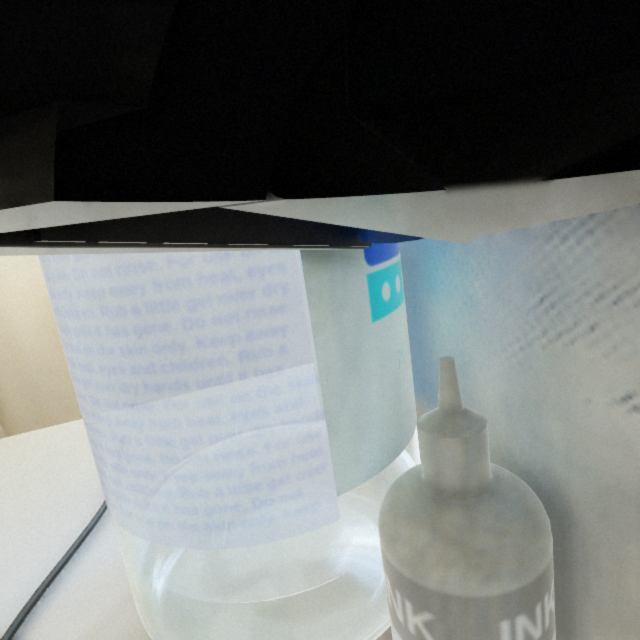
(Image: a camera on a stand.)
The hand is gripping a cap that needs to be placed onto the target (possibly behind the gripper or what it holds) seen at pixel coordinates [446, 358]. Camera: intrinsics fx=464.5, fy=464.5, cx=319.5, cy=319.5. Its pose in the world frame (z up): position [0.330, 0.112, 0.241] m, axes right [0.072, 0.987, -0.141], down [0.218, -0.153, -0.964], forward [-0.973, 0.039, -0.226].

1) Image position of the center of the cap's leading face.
(407, 227)
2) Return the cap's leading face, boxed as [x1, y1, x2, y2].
[357, 214, 461, 243]
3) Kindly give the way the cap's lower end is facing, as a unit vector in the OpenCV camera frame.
[0.19, 0.90, 0.38]
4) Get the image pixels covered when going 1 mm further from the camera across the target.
1.7
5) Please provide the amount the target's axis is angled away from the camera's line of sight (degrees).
71 degrees
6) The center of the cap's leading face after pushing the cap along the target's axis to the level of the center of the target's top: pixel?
(420, 358)
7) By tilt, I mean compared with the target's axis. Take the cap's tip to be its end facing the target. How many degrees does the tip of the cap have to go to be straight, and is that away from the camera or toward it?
10°, toward the camera
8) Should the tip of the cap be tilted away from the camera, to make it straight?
No
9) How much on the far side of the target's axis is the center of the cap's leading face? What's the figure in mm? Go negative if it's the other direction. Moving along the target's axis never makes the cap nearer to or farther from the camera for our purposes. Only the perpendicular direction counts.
1.2
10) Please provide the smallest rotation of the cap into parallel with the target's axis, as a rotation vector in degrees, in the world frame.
[-4, -9, 0]
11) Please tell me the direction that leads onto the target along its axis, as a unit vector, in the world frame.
[0.00, 0.00, -1.00]
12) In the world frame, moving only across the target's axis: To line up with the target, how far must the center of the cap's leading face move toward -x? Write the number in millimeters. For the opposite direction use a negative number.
-2.6
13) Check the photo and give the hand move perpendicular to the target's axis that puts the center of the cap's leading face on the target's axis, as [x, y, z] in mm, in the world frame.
[2.6, 4.7, 0.0]
